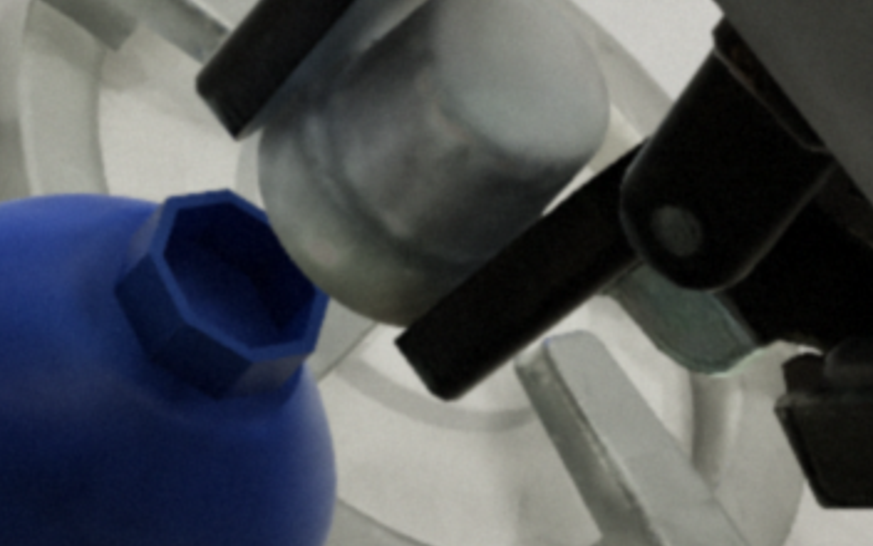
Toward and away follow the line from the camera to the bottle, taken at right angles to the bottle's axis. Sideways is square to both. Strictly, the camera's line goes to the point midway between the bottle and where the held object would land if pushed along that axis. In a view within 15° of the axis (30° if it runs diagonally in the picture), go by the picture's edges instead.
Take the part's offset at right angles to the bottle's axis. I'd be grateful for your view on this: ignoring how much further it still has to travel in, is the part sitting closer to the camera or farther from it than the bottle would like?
closer
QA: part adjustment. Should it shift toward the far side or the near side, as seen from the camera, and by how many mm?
Far side, 5.8 mm
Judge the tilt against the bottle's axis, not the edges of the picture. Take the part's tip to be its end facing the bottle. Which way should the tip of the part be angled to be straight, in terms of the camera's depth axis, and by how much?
Toward the camera, 6.2°
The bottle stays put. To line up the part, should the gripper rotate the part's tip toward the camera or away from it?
Rotate the tip 6.2° toward the camera.
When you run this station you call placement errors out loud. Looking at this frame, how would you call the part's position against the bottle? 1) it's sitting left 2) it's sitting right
2
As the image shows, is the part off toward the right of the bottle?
Yes
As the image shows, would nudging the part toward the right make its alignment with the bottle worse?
Yes
